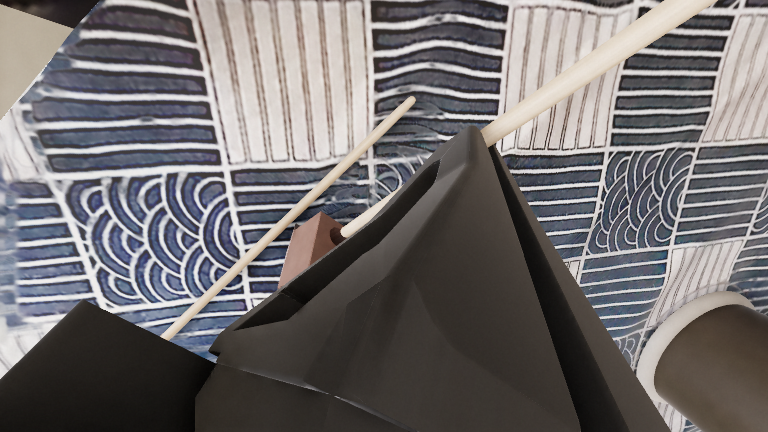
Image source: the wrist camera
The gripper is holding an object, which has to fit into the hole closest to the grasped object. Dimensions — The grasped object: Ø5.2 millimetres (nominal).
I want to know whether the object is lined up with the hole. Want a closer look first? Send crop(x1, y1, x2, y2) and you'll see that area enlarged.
crop(290, 200, 390, 300)
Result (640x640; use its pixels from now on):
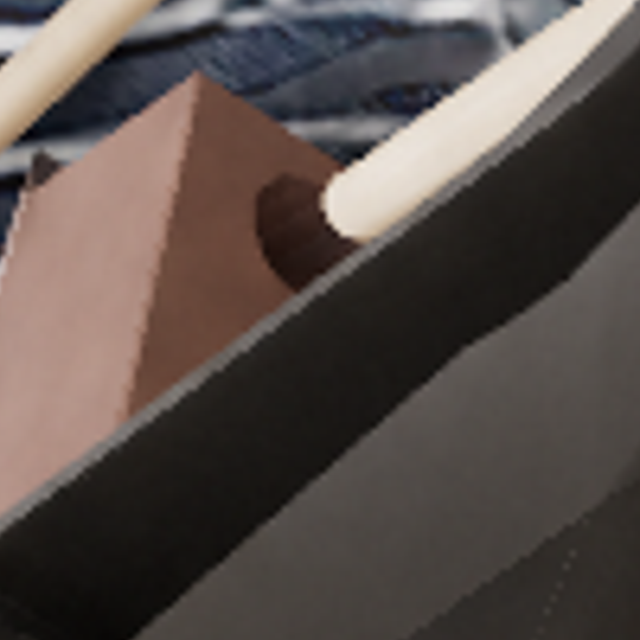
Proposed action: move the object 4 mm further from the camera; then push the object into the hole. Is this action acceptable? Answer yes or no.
No. Tilt the object's back end 16° further from the camera, pivoting on its leading end. Then make that move, and guide it straight in.
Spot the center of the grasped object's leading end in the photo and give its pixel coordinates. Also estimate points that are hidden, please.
(353, 208)
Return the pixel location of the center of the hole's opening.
(308, 238)
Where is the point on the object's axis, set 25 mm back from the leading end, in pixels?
(541, 82)
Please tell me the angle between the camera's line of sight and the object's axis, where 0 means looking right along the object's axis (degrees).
35°
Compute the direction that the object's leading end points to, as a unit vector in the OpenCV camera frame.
[-0.57, 0.36, 0.74]
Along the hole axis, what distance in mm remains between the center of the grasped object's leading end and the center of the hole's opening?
8 mm
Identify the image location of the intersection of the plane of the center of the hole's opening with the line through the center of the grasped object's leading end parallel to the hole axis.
(279, 255)
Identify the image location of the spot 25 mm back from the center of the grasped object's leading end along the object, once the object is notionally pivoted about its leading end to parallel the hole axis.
(603, 50)
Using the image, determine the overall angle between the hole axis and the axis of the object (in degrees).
16°
